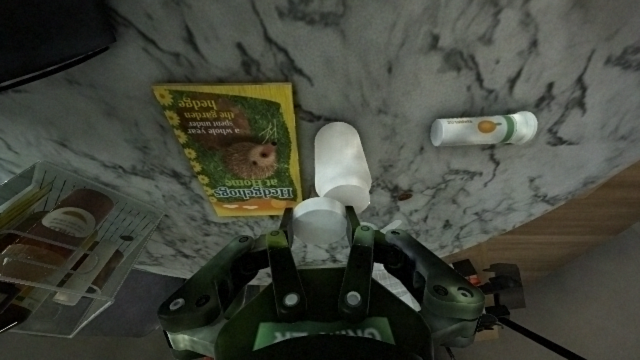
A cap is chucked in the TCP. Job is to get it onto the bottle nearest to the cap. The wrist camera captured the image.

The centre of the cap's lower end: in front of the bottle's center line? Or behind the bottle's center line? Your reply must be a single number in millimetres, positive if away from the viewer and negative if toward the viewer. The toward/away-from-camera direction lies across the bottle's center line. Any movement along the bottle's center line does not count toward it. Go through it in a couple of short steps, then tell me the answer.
Leading end at [319, 216], bottle at [345, 201]
Gap along the axis ≈ 5.0 mm
Pushed straight on, it lands at [319, 212]
Its miss has a component of 8.1 px away from the viewer
Scale that way ≈ 0.75 px/mm
Offset = 8.1 / 0.75 = 10.8 mm
So: +10.8
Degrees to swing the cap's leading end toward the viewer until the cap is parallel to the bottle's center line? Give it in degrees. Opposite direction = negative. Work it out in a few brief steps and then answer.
Leading end at [319, 216]
10 mm back along its center line: [320, 225]
If it were straight, that would be at [320, 226]
The difference has a component of 0.4 px toward the viewer
At about 0.71 px/mm, that's 0.4 / 0.71 = 0.6 mm
Its back end leans asin(0.6 / 10) = 3° that way, so its leading end points away from the viewer
So: +3
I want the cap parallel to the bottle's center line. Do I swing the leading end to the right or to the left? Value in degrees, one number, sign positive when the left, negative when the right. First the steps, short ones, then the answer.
Leading end at [319, 216]
10 mm back along its center line: [320, 225]
If it were straight, that would be at [320, 226]
The difference has a component of 0.2 px to the right
At about 1.2 px/mm, that's 0.2 / 1.2 = 0.2 mm
Its back end leans asin(0.2 / 10) = 1° that way, so its leading end points to the left
So: -1
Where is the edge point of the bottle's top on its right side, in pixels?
[370, 199]
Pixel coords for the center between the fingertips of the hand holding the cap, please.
[319, 215]
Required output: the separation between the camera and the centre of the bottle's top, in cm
18.4 cm
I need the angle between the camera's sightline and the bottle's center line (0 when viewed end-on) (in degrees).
49 degrees
